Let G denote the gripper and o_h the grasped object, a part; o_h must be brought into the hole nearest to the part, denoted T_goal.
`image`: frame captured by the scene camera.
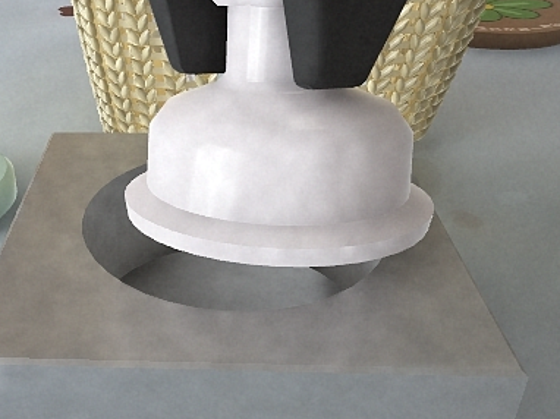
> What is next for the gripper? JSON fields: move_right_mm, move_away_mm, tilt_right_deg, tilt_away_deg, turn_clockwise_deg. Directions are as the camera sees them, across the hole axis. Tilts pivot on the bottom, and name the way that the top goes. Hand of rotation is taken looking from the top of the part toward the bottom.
{"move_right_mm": -7.5, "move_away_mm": 5.8, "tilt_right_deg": 1, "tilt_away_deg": -11, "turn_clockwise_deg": 0}
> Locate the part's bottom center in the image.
(273, 207)
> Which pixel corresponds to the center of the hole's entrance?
(231, 216)
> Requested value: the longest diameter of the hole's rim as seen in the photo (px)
305 px
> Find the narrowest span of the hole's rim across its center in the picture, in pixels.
159 px
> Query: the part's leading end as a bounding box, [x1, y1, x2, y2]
[127, 168, 430, 267]
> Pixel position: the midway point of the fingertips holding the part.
(263, 81)
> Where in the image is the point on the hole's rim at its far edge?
(238, 151)
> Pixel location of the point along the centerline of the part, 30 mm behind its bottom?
(282, 35)
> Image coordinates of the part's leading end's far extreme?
(272, 168)
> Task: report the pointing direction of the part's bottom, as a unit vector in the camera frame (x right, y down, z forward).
[0.01, 0.94, 0.33]
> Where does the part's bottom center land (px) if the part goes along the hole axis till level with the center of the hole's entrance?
(271, 235)
